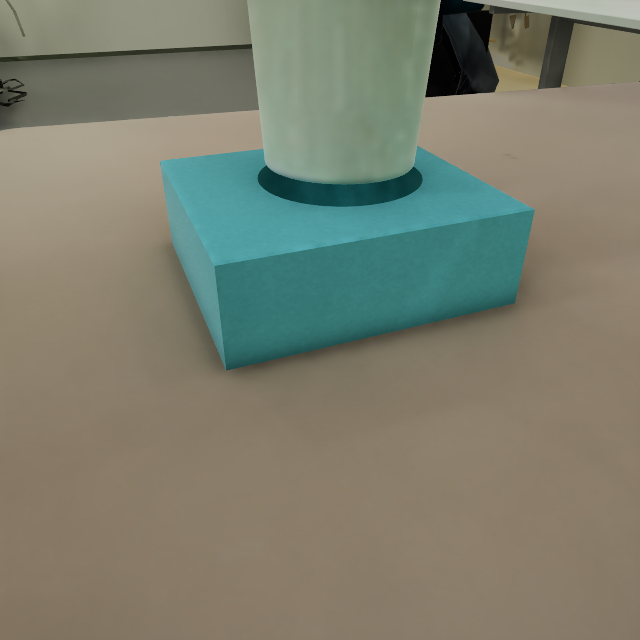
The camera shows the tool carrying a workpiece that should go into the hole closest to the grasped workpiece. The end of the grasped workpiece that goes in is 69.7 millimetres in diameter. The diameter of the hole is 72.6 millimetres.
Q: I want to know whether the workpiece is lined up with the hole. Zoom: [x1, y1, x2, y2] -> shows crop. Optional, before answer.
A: [140, 0, 420, 280]
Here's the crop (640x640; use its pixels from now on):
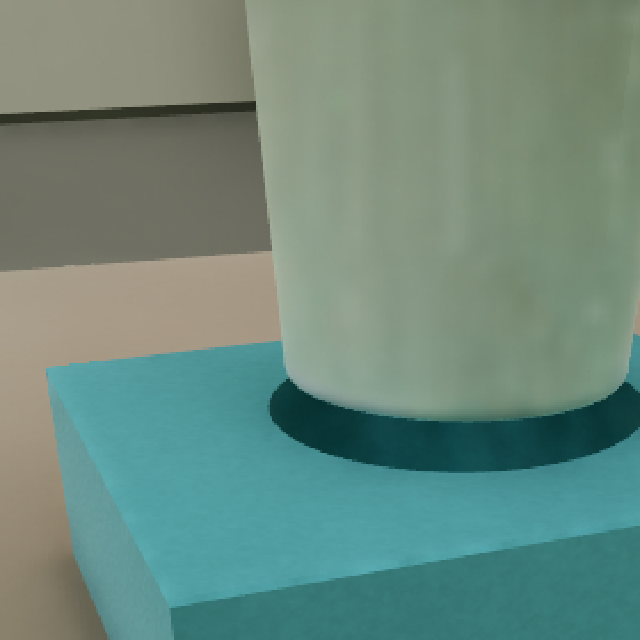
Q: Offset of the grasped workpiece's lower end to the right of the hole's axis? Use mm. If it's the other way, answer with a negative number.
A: 0
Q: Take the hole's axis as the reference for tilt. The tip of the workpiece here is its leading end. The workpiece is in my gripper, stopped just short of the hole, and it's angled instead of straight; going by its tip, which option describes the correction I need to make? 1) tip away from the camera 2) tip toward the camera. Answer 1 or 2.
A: 1
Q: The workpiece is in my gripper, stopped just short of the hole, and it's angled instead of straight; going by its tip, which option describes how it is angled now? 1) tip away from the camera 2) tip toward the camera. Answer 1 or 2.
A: 2
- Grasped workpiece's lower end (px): [455, 376]
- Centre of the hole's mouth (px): [456, 400]
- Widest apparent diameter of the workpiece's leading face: 336 px
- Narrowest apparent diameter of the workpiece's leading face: 87 px
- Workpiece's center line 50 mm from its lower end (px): [462, 87]
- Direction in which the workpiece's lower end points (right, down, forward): [-0.01, 0.87, 0.49]
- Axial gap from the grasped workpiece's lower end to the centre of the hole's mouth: 5 mm
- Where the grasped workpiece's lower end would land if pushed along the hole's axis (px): [455, 399]
